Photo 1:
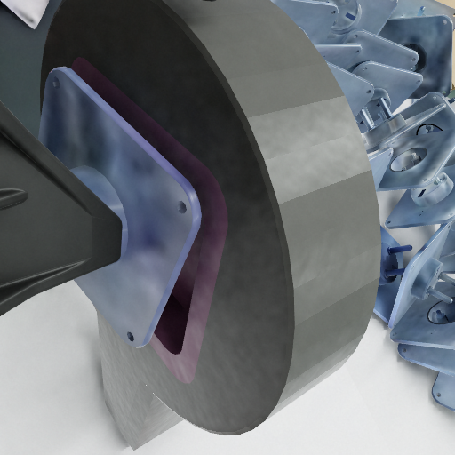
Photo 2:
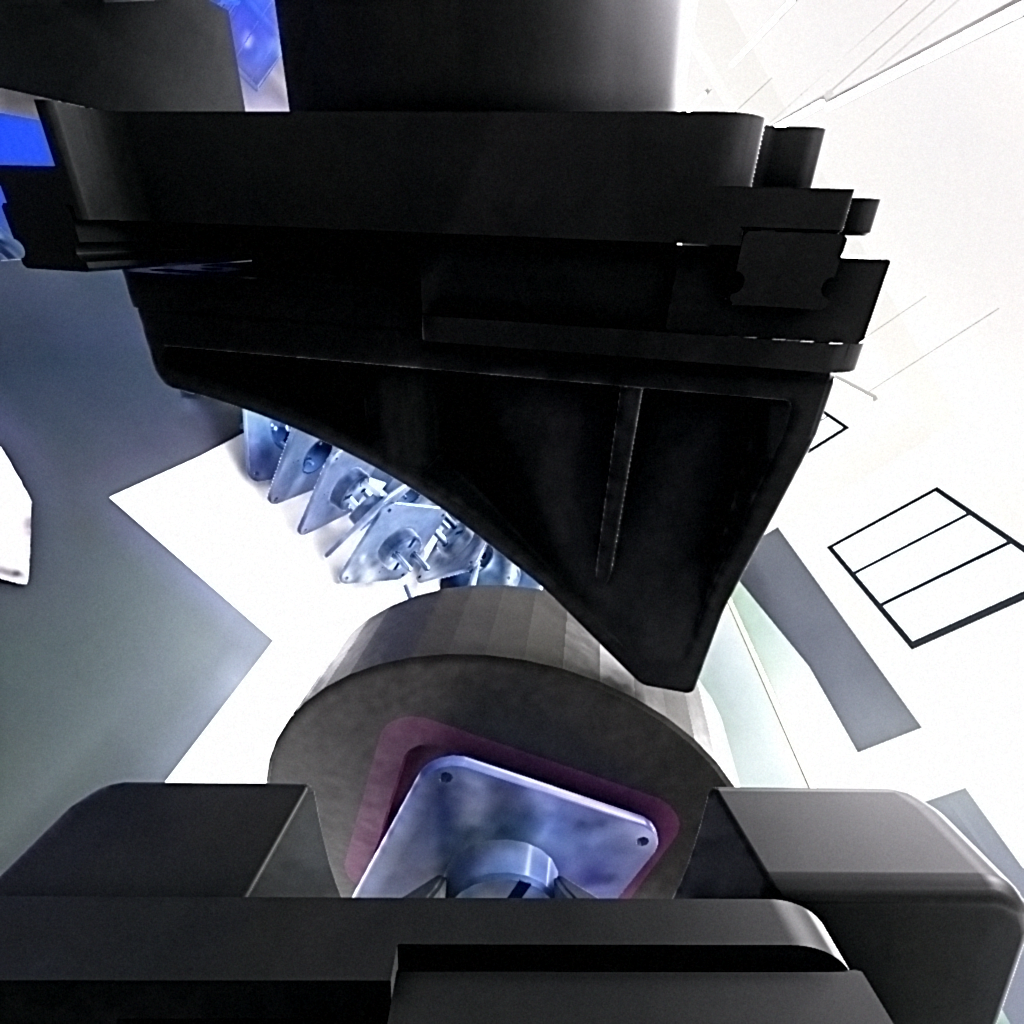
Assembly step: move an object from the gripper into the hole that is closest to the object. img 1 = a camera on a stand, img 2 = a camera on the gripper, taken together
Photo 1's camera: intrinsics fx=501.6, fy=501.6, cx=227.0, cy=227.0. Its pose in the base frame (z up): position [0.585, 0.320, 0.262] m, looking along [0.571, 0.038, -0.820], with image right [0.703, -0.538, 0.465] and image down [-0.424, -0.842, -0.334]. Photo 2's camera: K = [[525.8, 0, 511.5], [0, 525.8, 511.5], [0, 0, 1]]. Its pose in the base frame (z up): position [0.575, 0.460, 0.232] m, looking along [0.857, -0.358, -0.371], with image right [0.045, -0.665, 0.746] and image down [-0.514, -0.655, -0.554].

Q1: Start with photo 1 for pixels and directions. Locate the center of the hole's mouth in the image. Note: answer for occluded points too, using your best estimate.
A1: (131, 225)

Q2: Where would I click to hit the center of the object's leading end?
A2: (104, 213)

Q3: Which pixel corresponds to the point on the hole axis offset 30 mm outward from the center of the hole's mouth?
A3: (38, 256)

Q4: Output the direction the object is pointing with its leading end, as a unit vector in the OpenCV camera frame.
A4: [0.66, -0.30, 0.69]

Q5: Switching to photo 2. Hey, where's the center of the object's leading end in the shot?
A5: (501, 868)

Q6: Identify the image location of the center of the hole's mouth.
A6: (496, 850)

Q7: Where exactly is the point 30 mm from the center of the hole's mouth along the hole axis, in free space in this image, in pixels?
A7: (475, 974)

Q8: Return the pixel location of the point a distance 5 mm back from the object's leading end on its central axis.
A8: (501, 887)

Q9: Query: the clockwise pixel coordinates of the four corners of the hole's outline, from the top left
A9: (410, 735), (653, 818), (566, 945), (366, 876)

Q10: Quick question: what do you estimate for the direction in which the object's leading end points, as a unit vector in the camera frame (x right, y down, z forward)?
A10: [-0.03, -0.36, 0.93]

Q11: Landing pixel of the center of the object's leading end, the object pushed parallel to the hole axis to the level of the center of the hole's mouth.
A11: (506, 832)

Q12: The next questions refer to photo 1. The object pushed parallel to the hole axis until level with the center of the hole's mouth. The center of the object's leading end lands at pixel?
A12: (133, 204)

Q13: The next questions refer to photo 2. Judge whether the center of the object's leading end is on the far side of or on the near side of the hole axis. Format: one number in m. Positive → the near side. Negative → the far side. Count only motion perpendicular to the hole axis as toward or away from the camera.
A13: +0.0088

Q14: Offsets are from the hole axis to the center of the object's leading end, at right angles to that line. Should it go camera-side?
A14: No.

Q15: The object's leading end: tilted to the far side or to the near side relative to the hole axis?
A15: Far side

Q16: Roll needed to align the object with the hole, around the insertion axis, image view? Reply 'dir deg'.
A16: ccw 8

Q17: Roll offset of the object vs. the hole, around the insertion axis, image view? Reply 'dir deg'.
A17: cw 8

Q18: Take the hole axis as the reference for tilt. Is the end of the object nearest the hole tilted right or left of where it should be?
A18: left

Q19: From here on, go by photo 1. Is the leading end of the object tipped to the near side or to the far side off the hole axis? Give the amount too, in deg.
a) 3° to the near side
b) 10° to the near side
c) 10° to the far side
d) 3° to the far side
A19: c

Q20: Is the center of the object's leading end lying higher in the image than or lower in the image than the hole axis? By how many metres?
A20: Higher, 0.0061 m

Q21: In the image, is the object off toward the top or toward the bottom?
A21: Top
